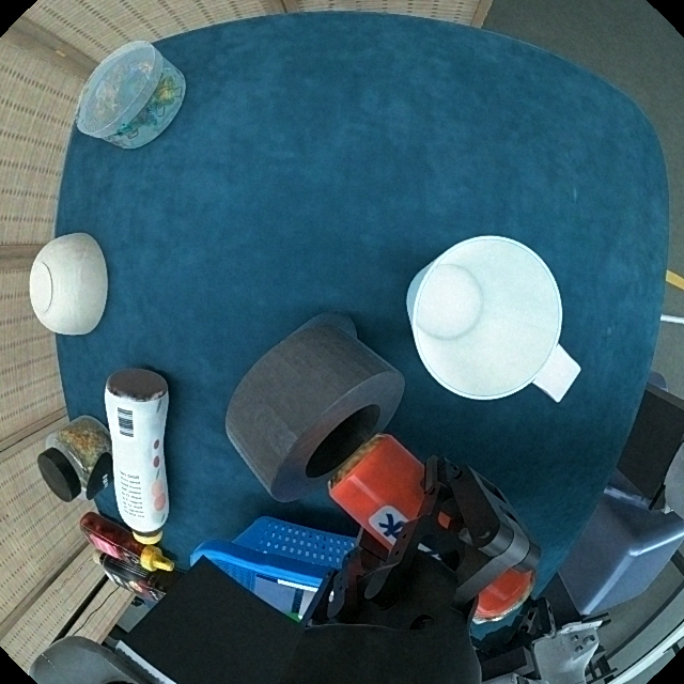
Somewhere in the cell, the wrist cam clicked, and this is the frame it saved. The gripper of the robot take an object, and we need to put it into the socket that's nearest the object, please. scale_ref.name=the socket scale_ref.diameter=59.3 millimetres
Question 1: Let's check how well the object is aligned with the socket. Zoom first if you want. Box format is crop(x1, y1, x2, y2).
crop(220, 310, 590, 680)
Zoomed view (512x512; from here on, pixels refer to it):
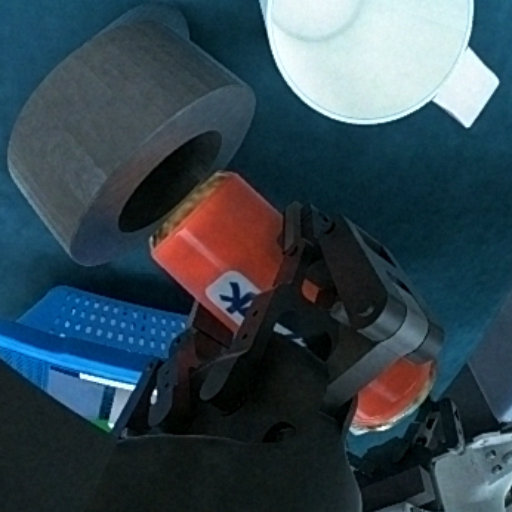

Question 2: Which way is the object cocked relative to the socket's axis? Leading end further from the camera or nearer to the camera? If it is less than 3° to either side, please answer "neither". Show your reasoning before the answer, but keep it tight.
If it were straight, the object would be seen about 75° from end-on
It's seen about 88° from end-on
Its back end leans 88 - 75 = 13° further from the camera, so its leading end points nearer to the camera
=> Nearer

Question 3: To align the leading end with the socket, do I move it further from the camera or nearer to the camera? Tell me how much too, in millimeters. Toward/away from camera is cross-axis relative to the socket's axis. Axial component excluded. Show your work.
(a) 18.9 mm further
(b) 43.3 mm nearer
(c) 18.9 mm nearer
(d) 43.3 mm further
Leading end at (184, 205), socket at (172, 184)
Gap along the axis ≈ 5.1 mm
Pushed straight in, it lands at (176, 197)
Its miss has a component of 12.3 px further from the camera
Scale that way ≈ 0.65 px/mm
Offset = 12.3 / 0.65 = 18.9 mm
=> c

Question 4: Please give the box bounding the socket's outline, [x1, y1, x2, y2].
[117, 130, 222, 232]

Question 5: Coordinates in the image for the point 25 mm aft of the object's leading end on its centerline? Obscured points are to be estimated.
(223, 242)

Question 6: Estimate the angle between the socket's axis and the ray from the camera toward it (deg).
72

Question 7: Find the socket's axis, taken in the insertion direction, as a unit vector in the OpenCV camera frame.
[-0.67, -0.54, 0.50]

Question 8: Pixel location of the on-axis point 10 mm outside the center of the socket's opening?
(189, 200)

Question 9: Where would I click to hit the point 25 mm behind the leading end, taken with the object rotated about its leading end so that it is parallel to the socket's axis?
(222, 242)
